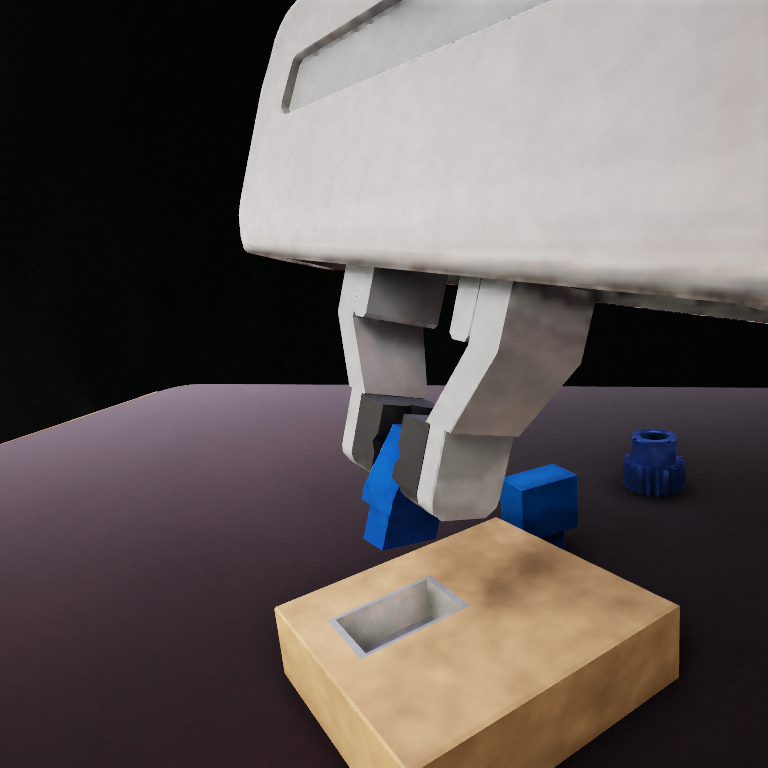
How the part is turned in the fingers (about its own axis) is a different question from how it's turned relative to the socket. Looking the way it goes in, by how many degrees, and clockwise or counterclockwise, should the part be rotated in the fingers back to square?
It should be rotated 12° clockwise back to square.
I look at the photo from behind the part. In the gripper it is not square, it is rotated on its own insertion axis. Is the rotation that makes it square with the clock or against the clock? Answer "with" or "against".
with
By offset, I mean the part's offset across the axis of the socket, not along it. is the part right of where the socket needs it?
yes
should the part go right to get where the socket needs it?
no
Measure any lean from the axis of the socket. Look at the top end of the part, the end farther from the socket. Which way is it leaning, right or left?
Right
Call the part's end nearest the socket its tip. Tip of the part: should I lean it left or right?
Right.
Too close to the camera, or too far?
Too far.
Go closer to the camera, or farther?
Closer.
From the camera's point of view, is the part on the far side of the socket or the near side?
The far side
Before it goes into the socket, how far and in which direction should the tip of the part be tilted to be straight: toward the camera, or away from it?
4° away from the camera
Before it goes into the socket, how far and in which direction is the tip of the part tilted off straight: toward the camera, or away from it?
4° toward the camera
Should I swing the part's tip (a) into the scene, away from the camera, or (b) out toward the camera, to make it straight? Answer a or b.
a
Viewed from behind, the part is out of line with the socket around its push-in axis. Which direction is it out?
Counterclockwise
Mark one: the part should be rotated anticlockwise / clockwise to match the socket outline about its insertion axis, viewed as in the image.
clockwise
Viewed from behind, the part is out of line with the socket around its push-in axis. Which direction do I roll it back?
Clockwise
